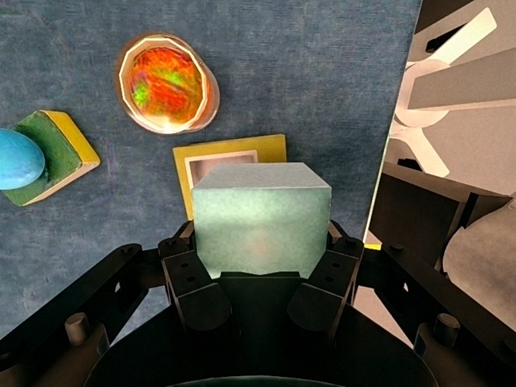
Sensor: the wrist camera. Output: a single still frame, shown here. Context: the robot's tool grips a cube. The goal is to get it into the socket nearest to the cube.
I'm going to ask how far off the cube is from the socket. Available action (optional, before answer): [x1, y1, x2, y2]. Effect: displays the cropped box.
[160, 80, 410, 330]
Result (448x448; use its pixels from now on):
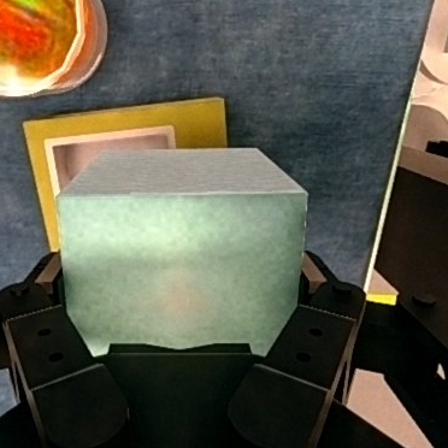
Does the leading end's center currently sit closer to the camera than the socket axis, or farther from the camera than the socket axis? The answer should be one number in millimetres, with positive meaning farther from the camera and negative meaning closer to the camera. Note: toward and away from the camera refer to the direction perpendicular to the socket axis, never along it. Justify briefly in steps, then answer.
Leading end at (179, 224), socket at (117, 196)
Gap along the axis ≈ 68.2 mm
Pushed straight in, it lands at (178, 187)
Its miss has a component of 24.5 px closer to the camera
Scale that way ≈ 1.49 px/mm
Offset = 24.5 / 1.49 = 16.4 mm
Answer: -16.4
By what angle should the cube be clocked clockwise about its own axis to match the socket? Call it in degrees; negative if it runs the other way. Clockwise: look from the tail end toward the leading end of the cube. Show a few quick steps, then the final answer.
Across its leading end, its midline runs from (104, 224) to (254, 223)
Matched to the socket, that would run from (105, 231) to (254, 216)
So it's rolled about 5° clockwise
Answer: -5
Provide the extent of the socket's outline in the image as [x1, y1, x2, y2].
[50, 132, 180, 254]
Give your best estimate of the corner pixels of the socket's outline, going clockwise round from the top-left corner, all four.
(50, 145), (167, 132), (180, 243), (72, 254)
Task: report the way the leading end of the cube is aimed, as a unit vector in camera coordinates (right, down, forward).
[0.01, -0.29, 0.96]
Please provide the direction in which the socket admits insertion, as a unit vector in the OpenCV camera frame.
[0.00, -0.30, 0.95]
